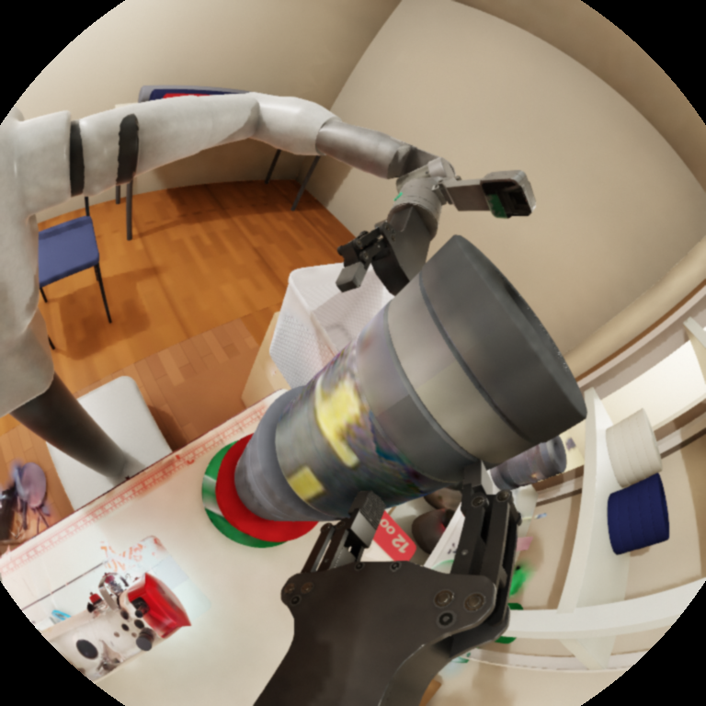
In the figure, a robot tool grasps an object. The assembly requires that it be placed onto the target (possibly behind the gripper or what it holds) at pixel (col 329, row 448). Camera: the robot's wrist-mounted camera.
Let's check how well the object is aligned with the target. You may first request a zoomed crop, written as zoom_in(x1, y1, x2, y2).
zoom_in(170, 220, 570, 620)
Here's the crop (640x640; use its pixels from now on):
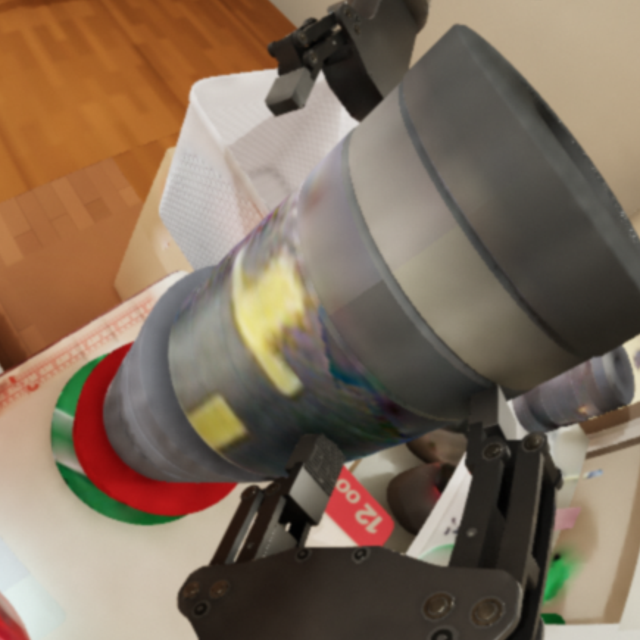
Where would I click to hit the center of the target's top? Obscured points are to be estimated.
(255, 366)
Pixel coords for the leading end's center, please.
(270, 370)
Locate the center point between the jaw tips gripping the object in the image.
(403, 426)
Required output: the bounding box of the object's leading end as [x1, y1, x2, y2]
[167, 274, 352, 477]
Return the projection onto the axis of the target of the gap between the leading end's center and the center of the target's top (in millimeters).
15 mm
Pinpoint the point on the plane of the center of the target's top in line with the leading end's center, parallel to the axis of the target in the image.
(258, 376)
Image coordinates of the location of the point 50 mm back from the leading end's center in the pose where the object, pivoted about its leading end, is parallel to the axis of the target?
(319, 341)
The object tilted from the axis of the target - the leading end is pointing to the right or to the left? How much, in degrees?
Left, 8°
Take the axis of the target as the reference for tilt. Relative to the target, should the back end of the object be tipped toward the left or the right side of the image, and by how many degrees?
Toward the left side, 8 degrees
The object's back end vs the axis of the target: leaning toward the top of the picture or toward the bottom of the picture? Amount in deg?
Up, 7°
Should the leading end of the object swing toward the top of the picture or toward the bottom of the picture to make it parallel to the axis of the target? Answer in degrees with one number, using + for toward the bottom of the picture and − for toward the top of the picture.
-7
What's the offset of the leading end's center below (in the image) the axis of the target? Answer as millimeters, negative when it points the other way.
6
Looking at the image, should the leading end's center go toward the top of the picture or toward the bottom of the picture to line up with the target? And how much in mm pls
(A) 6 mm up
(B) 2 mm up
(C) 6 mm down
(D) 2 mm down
A
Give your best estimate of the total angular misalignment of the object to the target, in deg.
10°
